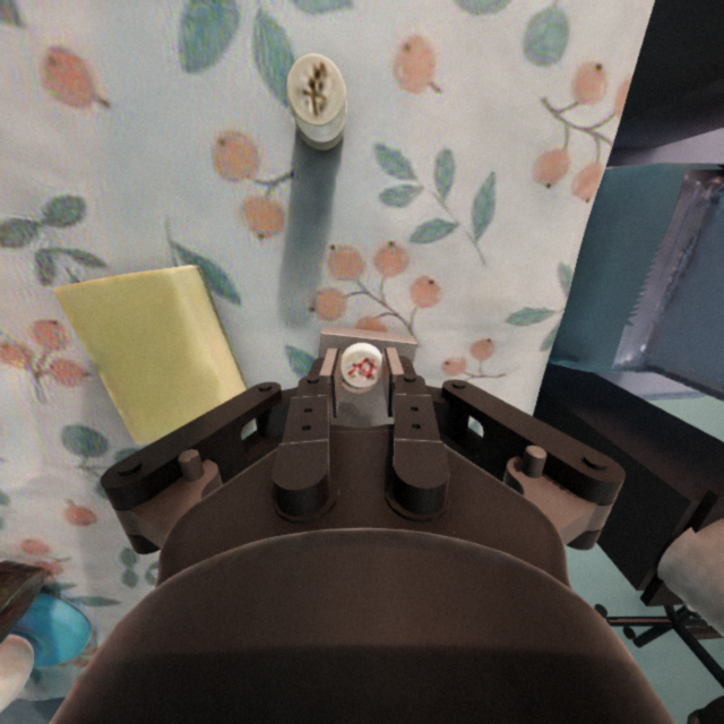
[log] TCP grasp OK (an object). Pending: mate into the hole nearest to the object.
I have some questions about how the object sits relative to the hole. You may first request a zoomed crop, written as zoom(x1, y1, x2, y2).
zoom(290, 270, 440, 420)
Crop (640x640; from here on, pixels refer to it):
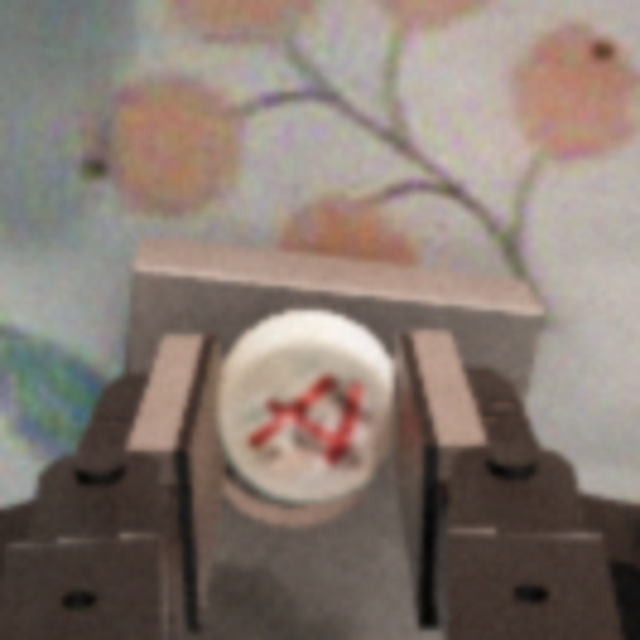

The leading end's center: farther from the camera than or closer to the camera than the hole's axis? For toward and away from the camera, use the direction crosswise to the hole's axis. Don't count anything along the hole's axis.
Closer

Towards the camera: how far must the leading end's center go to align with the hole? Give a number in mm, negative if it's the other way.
-14.8

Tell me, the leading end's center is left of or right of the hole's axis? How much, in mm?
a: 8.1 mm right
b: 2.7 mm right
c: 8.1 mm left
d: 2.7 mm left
b

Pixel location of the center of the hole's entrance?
(295, 449)

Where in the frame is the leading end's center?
(308, 392)

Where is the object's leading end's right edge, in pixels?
(397, 384)

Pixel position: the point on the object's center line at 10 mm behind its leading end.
(307, 425)

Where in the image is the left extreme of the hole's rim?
(209, 460)

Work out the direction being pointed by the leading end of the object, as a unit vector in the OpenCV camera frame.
[0.00, -0.41, 0.91]

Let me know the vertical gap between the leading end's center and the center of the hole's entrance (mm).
13.7 mm

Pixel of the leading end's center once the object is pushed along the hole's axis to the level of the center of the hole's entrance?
(303, 355)

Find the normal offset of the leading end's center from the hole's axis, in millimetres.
15.0 mm
